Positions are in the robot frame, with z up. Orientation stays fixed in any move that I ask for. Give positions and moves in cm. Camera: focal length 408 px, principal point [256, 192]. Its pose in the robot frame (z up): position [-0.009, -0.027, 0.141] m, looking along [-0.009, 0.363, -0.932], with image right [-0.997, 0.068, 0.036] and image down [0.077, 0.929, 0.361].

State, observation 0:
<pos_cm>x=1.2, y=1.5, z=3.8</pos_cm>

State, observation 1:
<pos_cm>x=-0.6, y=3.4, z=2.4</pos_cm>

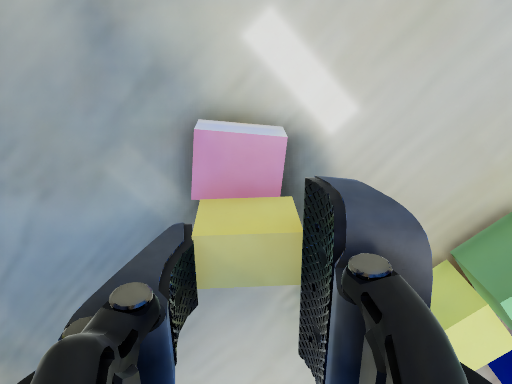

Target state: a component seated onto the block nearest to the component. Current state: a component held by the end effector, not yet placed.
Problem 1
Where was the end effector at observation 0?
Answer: x=1.2, y=1.5, z=3.8
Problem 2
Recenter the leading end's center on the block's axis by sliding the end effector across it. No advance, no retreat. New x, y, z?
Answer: x=-0.5, y=1.6, z=2.4
